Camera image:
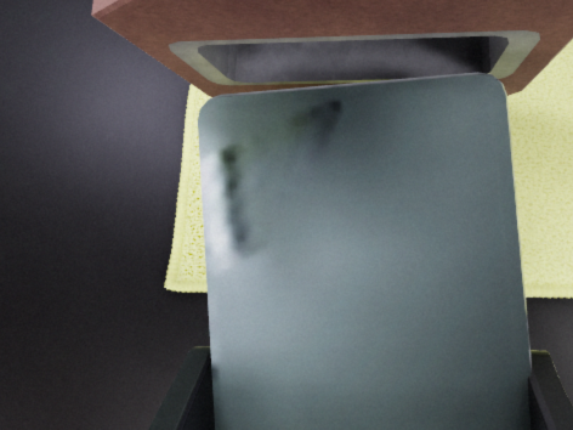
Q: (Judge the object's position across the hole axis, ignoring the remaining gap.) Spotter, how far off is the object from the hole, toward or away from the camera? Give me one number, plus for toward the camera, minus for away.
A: +3 mm
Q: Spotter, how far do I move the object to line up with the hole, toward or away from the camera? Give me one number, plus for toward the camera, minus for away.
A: -3 mm
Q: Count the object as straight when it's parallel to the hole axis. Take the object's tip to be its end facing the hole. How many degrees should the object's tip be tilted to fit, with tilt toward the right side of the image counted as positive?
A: 4.8°
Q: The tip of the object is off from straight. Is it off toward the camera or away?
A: toward
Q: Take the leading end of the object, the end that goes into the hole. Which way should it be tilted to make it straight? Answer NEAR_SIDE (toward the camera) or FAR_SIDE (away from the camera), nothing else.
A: FAR_SIDE
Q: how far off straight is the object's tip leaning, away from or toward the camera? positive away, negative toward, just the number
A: -8.2°
